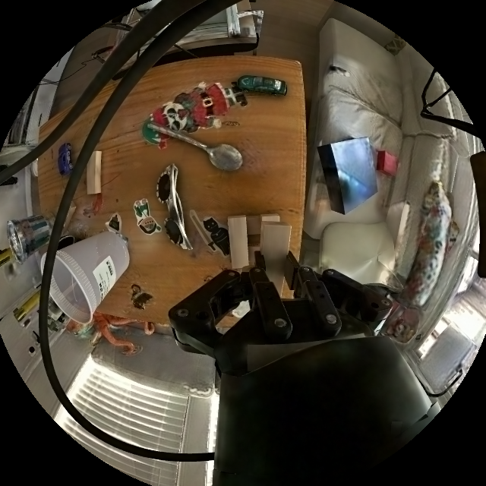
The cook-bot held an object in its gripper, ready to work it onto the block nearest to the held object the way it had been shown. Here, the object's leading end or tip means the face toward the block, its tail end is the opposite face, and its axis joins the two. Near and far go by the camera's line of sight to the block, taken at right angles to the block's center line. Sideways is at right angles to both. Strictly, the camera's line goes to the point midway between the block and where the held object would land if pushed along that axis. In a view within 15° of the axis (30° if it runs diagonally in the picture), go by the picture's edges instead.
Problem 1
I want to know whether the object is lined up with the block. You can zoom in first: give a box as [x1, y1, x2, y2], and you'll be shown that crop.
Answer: [190, 170, 340, 320]
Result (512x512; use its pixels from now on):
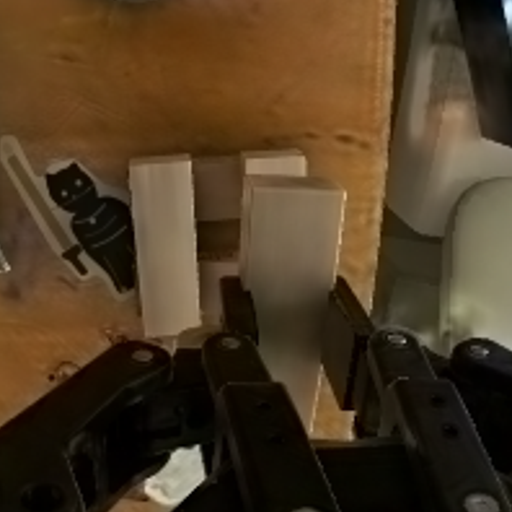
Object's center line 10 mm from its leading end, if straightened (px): (283, 317)
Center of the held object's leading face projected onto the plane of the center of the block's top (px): (245, 222)
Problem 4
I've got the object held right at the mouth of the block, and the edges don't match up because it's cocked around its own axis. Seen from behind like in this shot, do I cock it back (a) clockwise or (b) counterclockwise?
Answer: b
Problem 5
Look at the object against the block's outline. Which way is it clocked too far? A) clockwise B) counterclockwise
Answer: A
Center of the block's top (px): (276, 247)
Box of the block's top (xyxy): [243, 155, 306, 331]
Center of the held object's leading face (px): (277, 301)
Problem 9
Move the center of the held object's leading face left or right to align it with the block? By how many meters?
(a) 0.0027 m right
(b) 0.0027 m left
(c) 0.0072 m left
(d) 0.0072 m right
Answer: d
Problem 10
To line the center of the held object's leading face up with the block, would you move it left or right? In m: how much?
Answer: Right, 0.0072 m
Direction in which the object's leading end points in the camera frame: [-0.01, -0.36, 0.93]
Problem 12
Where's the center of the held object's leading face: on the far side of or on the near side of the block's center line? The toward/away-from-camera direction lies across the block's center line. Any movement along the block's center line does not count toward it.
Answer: Near side
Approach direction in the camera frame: [-0.02, -0.35, 0.94]
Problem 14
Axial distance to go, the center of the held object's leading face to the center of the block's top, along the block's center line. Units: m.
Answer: Hard to tell from this far: about 0.0630 to 0.0890 m. A closer look would help.
